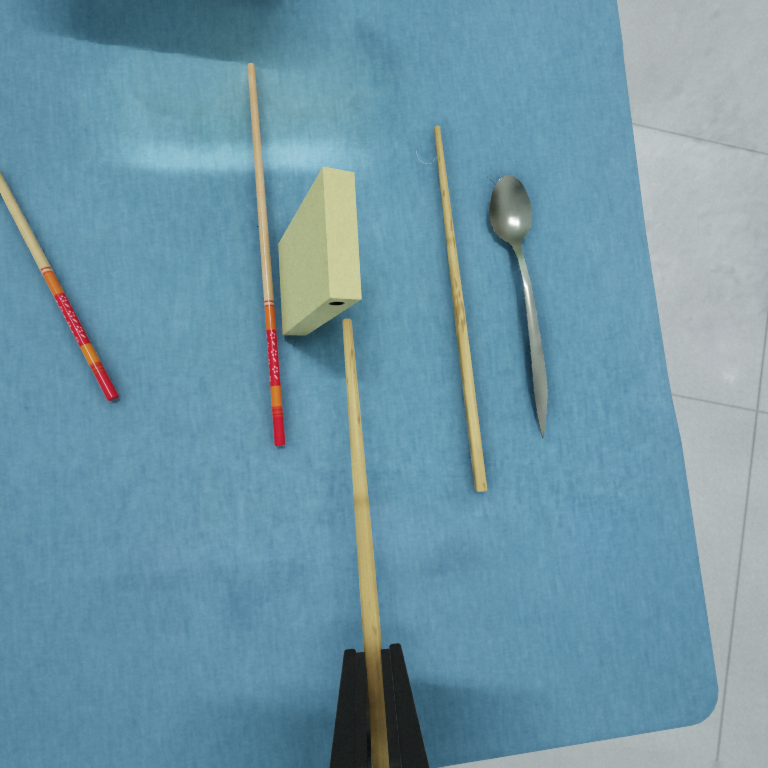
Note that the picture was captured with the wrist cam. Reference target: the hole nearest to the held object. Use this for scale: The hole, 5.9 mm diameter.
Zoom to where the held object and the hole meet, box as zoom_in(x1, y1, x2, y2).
zoom_in(300, 270, 400, 370)
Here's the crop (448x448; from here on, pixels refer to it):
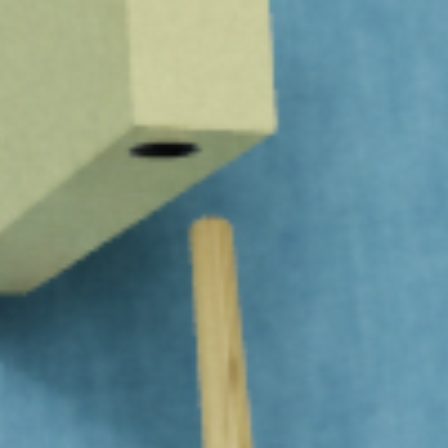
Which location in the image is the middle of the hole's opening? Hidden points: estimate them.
[164, 150]
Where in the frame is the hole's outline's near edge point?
[163, 142]
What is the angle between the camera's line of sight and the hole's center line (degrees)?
76
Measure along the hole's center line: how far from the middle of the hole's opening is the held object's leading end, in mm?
7.1 mm
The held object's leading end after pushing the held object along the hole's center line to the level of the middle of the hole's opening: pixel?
[206, 148]
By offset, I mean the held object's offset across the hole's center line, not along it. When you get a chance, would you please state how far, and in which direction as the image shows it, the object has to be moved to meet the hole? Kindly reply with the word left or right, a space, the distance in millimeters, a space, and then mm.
left 4.0 mm
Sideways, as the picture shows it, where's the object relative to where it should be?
Too far right
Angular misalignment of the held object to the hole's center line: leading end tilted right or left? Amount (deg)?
1 deg left
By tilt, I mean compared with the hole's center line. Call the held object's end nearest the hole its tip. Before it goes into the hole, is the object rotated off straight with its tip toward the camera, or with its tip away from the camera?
It's rotated with its tip away from the camera.
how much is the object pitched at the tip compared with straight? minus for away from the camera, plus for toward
-10°
